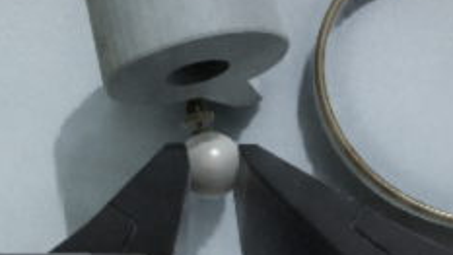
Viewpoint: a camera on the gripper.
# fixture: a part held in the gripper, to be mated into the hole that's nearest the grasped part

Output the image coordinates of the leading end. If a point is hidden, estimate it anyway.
[192, 100]
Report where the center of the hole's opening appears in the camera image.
[197, 73]
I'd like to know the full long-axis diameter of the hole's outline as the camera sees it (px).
67 px
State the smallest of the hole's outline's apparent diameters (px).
20 px
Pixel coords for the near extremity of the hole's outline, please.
[194, 62]
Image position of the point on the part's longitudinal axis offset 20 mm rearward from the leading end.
[218, 194]
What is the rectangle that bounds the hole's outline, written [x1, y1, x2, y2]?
[164, 59, 229, 85]
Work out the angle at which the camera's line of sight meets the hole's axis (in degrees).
72°
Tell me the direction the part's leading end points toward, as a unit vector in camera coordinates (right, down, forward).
[-0.23, -0.93, 0.30]
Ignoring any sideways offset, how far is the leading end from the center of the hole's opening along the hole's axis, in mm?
2.3 mm
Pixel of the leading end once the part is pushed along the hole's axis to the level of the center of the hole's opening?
[189, 89]
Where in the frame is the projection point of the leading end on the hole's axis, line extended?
[200, 84]
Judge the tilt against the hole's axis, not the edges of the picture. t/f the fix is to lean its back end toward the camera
false
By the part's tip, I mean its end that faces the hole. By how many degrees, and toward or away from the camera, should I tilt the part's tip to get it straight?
4 degrees, toward the camera.
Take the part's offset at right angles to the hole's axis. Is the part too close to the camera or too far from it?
Too far
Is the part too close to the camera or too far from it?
Too far
